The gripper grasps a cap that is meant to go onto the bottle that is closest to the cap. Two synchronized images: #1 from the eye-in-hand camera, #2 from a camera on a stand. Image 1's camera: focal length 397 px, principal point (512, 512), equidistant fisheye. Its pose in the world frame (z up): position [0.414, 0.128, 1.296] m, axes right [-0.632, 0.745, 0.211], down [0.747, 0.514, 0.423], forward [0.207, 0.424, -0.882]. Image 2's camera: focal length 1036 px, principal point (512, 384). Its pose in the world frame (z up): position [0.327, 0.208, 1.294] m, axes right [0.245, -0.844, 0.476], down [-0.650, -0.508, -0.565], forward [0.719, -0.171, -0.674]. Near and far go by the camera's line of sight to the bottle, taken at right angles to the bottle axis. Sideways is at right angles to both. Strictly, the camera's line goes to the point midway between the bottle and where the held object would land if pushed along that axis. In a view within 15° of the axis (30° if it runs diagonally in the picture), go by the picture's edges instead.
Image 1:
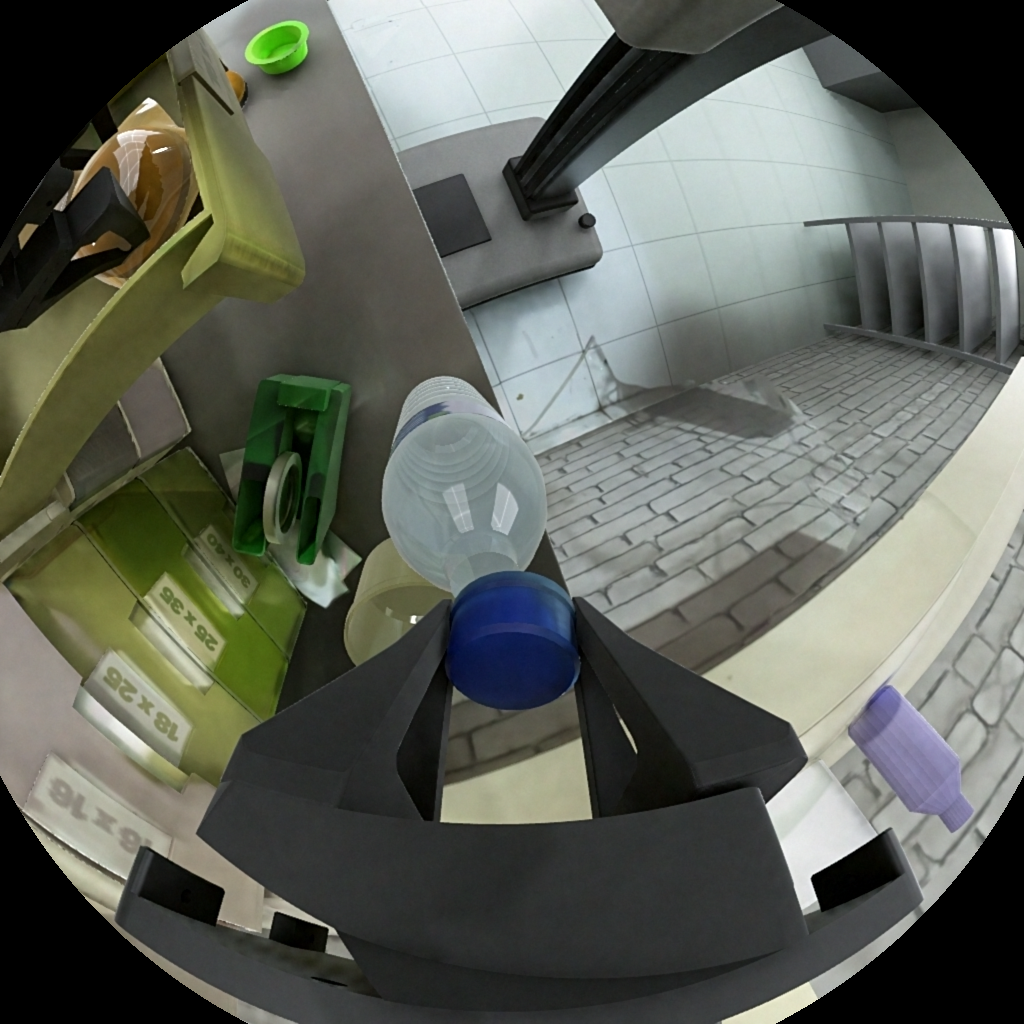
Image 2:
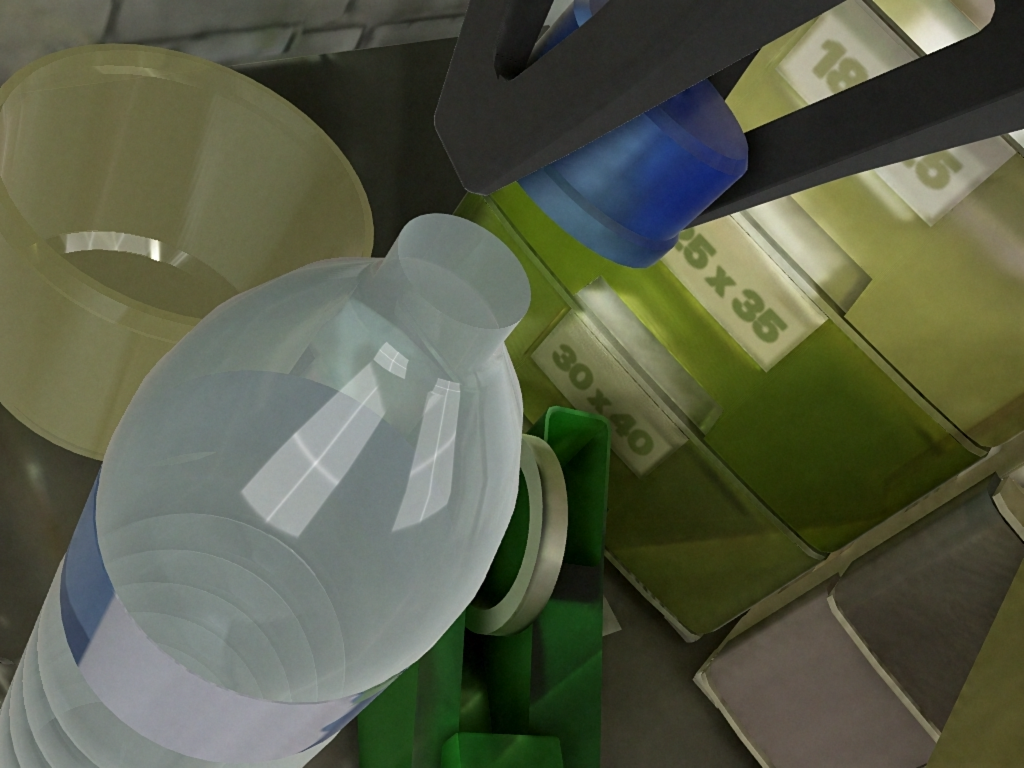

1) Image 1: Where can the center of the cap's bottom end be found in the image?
(513, 621)
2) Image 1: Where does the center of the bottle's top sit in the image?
(486, 582)
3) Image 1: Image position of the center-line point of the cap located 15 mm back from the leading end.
(512, 660)
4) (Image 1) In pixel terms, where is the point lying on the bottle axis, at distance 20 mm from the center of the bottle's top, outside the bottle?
(496, 618)
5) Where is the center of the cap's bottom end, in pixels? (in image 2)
(574, 174)
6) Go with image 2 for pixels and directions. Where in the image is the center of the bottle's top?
(466, 269)
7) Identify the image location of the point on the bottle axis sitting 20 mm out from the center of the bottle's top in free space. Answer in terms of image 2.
(521, 190)
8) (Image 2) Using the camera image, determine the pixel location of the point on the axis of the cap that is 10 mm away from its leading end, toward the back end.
(621, 127)
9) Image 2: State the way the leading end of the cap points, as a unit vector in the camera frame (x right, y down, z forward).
[-0.63, 0.57, 0.52]
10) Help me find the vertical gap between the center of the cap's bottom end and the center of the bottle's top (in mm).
33.4
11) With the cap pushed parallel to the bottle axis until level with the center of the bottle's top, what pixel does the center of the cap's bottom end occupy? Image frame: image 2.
(472, 313)
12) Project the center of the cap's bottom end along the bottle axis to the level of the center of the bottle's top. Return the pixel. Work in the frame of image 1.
(492, 559)
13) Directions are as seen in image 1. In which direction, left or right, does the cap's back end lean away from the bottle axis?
left
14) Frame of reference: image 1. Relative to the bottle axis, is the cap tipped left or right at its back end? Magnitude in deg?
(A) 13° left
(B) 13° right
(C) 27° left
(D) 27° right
A
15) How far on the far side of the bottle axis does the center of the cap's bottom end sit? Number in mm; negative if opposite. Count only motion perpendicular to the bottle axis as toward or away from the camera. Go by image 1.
-8.9
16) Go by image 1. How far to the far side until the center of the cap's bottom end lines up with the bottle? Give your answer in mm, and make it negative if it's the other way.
8.9
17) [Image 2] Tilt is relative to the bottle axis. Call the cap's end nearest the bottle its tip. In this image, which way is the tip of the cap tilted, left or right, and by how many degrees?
Left, 8 degrees
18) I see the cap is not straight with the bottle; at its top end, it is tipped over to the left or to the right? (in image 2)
It is tipped to the right.
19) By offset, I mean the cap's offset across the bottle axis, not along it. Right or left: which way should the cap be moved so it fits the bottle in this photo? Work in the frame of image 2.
left
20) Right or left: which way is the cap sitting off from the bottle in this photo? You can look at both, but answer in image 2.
right
